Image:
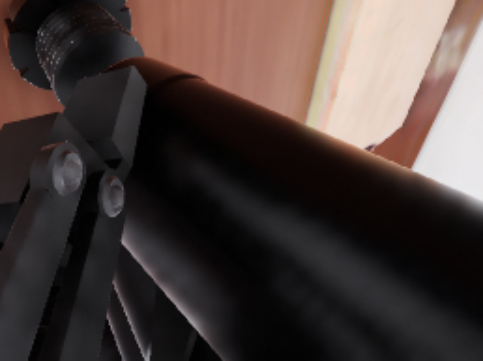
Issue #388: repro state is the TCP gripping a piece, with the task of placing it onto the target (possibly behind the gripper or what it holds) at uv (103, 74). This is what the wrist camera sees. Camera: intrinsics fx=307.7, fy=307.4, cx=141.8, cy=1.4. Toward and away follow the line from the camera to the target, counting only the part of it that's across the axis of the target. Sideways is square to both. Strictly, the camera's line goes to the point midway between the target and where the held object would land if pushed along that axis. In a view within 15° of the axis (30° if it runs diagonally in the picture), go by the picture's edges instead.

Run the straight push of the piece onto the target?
Not yet. Swing the piece's back end 15° left and 6° away from the camera, pivoting on its leading end. Shift the piece 3 mm right. Then guide it straight on.
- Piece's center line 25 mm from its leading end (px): x=190, y=170
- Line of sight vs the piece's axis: 47°
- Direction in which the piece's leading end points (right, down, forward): [-0.64, -0.12, 0.76]
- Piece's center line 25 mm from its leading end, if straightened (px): x=176, y=197
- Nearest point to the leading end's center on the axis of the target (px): x=135, y=119
